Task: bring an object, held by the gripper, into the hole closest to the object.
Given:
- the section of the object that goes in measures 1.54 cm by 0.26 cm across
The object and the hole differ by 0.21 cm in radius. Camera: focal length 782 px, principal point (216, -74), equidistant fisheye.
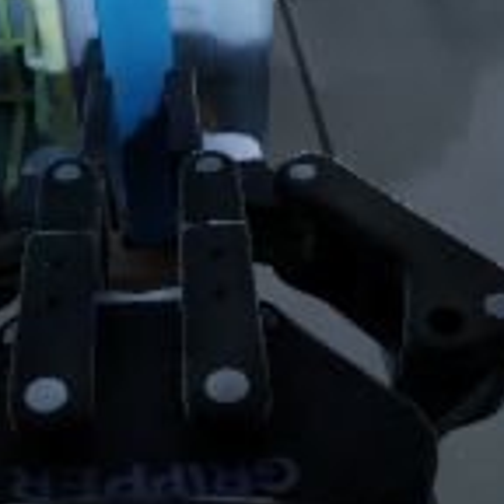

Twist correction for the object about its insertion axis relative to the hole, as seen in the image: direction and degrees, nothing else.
clockwise 19°
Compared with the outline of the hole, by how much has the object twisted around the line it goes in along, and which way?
Anticlockwise, 19°.
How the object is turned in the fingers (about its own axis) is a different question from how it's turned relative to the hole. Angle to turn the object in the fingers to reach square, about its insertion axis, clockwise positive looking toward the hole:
+19°
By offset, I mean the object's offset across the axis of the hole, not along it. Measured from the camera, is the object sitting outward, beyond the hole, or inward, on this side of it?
Inward
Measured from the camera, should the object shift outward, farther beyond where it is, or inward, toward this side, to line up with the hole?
Outward
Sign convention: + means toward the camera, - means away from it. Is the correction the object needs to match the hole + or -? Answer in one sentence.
The correction is -.
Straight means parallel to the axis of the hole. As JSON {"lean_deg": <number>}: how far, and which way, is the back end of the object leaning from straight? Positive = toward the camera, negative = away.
{"lean_deg": -9}
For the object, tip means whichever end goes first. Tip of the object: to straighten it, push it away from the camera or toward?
Away
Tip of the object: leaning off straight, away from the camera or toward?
Toward
